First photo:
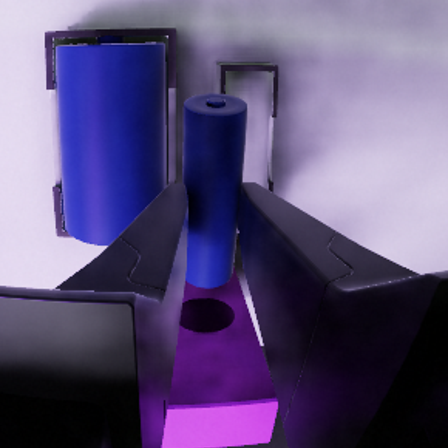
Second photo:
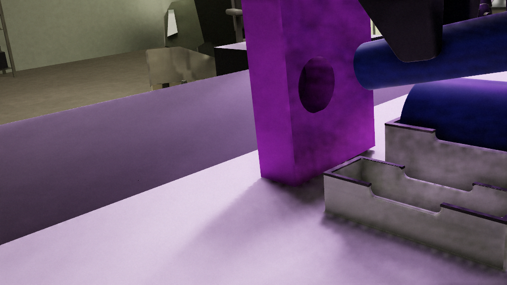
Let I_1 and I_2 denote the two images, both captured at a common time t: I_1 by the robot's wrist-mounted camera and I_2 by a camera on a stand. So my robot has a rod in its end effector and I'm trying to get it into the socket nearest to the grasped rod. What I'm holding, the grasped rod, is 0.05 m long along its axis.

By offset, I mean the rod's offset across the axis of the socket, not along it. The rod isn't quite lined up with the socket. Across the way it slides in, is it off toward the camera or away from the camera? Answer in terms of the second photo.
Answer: toward

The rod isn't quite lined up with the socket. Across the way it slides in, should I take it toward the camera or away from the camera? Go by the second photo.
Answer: away

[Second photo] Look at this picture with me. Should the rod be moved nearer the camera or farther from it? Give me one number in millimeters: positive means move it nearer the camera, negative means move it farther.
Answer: -1.2 mm

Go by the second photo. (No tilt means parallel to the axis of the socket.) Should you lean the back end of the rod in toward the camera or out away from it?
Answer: away

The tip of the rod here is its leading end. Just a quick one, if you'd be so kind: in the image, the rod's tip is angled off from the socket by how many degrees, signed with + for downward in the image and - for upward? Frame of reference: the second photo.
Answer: +12°

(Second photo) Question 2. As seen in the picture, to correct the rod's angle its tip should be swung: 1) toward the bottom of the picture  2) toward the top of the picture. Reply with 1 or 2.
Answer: 2

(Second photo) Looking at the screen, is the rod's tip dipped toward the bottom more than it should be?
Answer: Yes

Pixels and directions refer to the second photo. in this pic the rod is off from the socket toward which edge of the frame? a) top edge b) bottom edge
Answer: a
